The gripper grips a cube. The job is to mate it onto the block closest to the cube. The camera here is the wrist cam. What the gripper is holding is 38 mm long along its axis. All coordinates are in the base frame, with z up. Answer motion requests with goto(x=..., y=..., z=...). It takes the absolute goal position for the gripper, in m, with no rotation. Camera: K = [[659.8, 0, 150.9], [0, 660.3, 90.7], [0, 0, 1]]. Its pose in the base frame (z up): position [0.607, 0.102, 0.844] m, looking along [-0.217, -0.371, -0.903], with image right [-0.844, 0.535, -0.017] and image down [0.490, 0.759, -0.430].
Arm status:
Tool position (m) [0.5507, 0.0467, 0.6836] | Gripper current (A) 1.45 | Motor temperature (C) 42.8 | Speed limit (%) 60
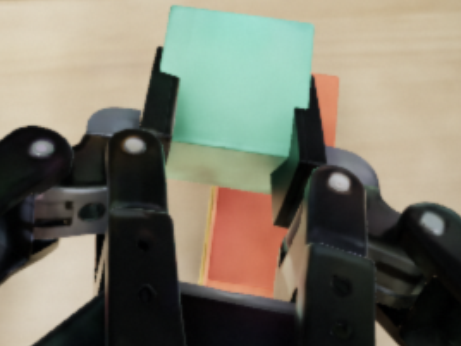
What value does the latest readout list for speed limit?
60%
